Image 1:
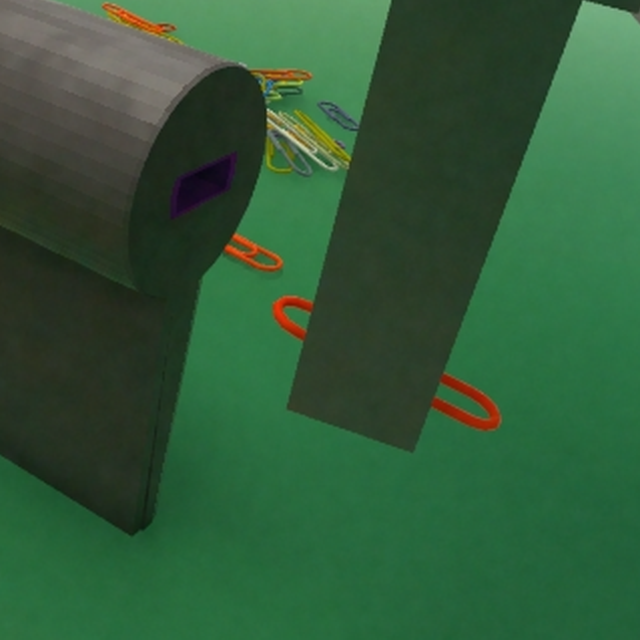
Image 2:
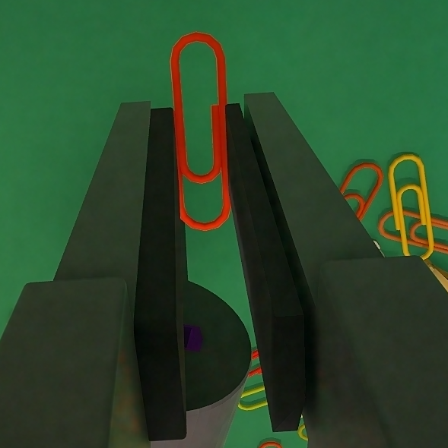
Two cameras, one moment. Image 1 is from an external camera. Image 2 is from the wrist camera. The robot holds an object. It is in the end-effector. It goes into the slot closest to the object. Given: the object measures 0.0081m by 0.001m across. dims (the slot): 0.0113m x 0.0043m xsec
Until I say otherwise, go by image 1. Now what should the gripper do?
Tilt the object's rear end 3° toward the top of the picture and 19° nearer to the camera, pivoting on its leading end. Roll it 6° anticlockwise, as seen from its rear end. Move the object 9 mm toward the top of the picture. Then slide it straight in.
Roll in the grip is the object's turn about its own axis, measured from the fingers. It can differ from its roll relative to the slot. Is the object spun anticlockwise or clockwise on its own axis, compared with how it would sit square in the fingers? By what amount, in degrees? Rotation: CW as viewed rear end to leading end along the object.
clockwise, 7°
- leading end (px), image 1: (272, 303)
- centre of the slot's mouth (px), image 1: (204, 184)
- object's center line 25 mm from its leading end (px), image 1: (478, 407)
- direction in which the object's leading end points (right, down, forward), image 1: [-0.89, -0.44, 0.06]
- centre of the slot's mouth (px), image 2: (156, 332)
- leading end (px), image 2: (205, 230)
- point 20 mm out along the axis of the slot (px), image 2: (180, 218)
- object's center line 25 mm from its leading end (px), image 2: (193, 53)
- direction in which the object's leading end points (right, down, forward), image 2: [0.07, 0.93, 0.35]
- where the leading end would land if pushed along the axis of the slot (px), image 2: (188, 301)
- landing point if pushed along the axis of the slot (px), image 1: (172, 257)
